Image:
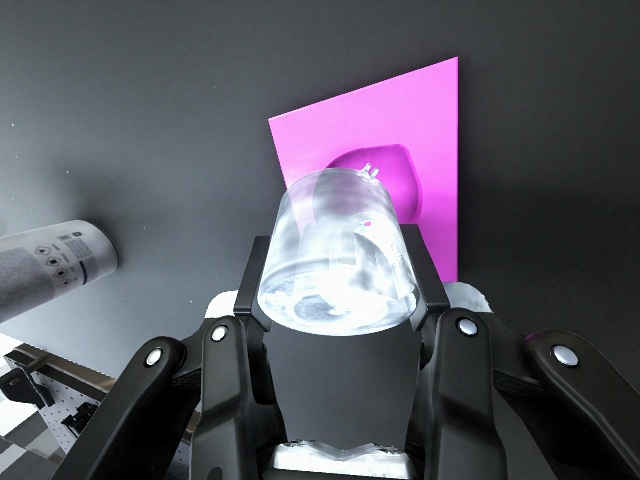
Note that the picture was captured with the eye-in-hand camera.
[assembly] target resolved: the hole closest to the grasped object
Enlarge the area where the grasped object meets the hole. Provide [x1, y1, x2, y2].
[220, 80, 490, 350]
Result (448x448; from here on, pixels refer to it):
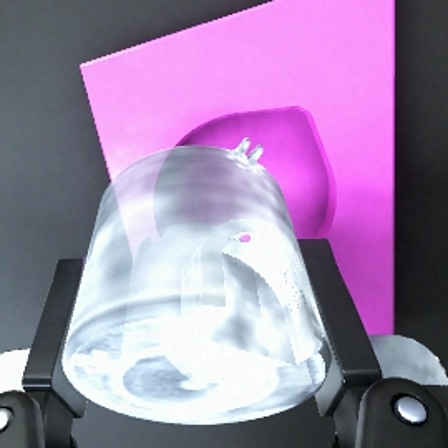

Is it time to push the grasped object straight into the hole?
Not yet. Tilt the grasped object's back end 10° left and 26° up in the image, pivoting on its leading end. Shift the grasped object 14.5 mm right and 4.4 mm up in the image. Then guide it straight in.
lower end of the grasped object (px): (194, 225)
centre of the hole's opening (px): (243, 203)
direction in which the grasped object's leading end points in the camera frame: [0.03, -0.75, 0.66]
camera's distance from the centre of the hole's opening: 12.2 cm
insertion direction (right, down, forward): [0.22, -0.37, 0.90]
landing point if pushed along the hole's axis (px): (200, 214)
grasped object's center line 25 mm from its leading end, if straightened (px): (179, 252)
